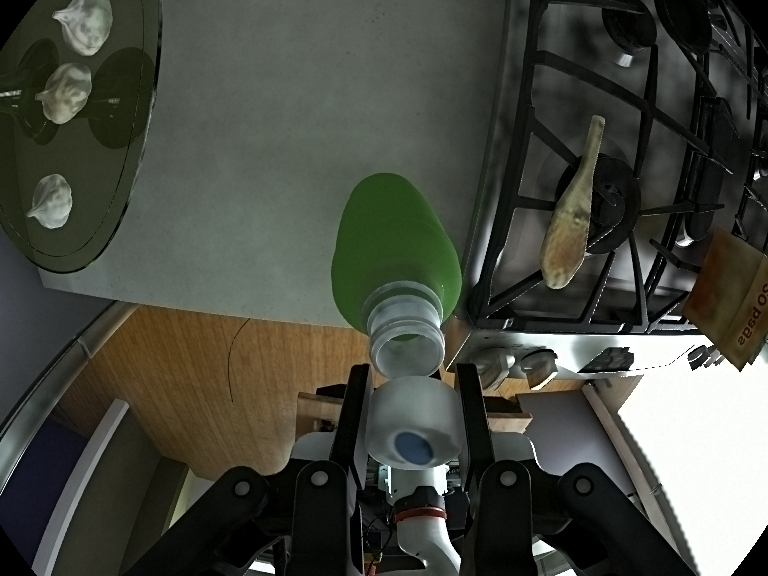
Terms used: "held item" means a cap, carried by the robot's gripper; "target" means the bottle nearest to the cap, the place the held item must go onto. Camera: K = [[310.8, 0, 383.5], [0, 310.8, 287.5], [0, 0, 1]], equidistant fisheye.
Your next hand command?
Tilt the cap's tail end 6° right, pivoting on its leading end. Move the cap 8.2 mm to the near side. Then slide it straight on.

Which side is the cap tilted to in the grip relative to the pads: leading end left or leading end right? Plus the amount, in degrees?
0°
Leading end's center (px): (414, 406)
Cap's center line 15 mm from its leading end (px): (414, 444)
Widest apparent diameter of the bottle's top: 74 px
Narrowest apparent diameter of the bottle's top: 54 px
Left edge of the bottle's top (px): (371, 363)
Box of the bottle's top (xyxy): [371, 329, 445, 384]
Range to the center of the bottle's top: 10.9 cm
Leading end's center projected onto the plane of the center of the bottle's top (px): (410, 375)
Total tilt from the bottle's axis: 6°
